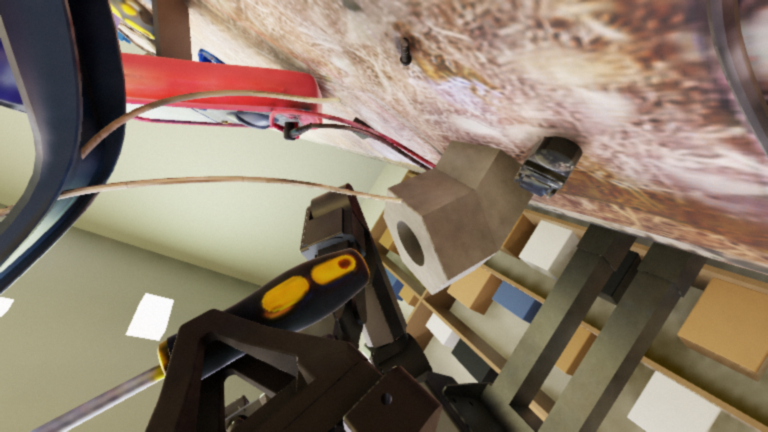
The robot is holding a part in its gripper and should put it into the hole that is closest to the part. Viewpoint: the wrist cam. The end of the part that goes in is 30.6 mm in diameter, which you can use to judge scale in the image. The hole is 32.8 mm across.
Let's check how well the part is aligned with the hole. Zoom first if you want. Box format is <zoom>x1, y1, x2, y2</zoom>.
<zoom>210, 52, 590, 432</zoom>
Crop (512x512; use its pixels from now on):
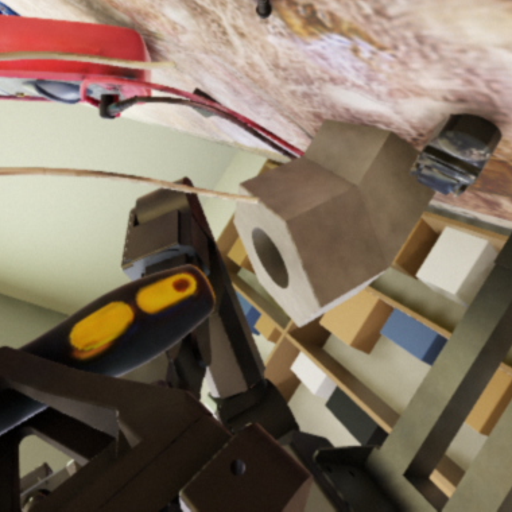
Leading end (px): [203, 286]
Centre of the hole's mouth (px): [269, 257]
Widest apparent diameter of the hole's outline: 68 px
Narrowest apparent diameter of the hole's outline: 21 px
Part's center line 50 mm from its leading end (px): [97, 342]
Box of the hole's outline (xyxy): [251, 227, 288, 288]
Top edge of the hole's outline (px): [253, 227]
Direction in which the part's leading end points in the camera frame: [0.77, -0.34, 0.54]
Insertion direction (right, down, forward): [0.87, -0.41, 0.28]
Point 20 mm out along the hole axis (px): [233, 276]
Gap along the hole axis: 35.0 mm
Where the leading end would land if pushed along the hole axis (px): [268, 252]
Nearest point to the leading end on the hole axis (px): [205, 291]
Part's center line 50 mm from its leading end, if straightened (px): [97, 341]
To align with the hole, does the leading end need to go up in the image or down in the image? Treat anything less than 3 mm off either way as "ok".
ok
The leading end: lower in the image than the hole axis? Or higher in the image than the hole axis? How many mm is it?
Higher, 2.3 mm
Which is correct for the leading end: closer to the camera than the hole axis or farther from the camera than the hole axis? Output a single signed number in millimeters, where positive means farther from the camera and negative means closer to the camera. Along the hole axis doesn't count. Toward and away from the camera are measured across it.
-2.8
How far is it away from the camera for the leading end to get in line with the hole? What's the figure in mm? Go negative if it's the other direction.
2.8
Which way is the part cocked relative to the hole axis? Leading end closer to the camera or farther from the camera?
Farther
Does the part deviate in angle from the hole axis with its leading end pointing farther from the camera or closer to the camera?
Farther
